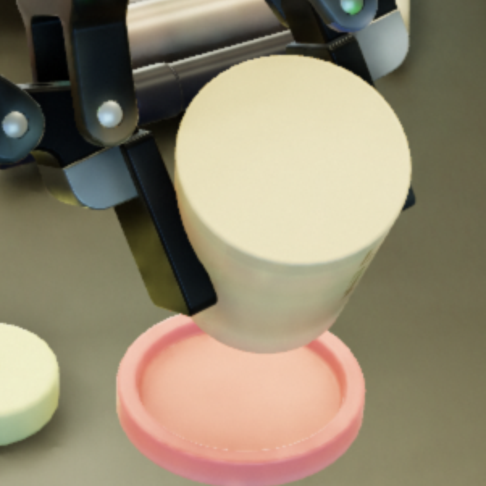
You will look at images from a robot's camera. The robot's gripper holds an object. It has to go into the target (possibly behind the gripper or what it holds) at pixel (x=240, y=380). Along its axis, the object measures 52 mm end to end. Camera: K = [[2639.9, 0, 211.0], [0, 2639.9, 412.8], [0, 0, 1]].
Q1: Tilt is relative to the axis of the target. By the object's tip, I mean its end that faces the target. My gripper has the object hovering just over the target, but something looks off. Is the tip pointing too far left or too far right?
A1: Too far left.
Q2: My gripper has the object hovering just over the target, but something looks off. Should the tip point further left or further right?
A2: Further right.
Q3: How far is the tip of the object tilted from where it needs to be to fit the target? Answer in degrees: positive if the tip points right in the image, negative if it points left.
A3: -6°
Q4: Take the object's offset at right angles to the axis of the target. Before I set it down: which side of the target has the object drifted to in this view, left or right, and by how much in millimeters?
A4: Right, 3.1 millimeters
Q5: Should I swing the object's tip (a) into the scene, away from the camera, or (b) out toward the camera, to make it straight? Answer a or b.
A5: b
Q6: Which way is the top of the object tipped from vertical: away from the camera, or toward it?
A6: toward
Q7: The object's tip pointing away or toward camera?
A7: away
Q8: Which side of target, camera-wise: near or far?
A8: Far.
